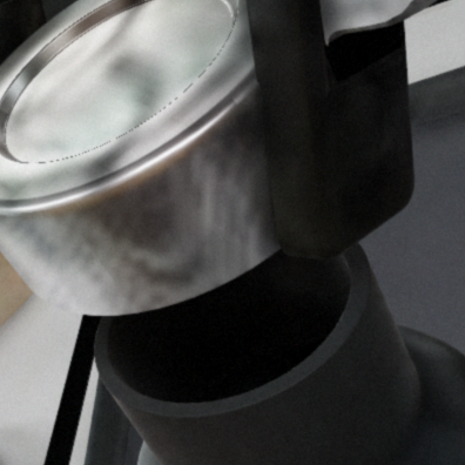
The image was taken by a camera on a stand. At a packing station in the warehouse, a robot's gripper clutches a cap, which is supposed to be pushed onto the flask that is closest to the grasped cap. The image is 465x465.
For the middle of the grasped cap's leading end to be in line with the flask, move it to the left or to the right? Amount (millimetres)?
left, 3.3 mm
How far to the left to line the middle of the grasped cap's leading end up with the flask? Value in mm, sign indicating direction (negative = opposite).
+3.3
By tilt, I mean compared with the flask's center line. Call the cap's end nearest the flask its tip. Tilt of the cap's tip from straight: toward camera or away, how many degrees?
Away, 2°
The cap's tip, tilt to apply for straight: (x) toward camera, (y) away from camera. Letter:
x
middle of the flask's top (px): [219, 307]
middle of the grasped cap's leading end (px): [173, 180]
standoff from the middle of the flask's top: 28.1 mm
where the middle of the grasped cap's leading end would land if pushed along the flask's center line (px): [238, 300]
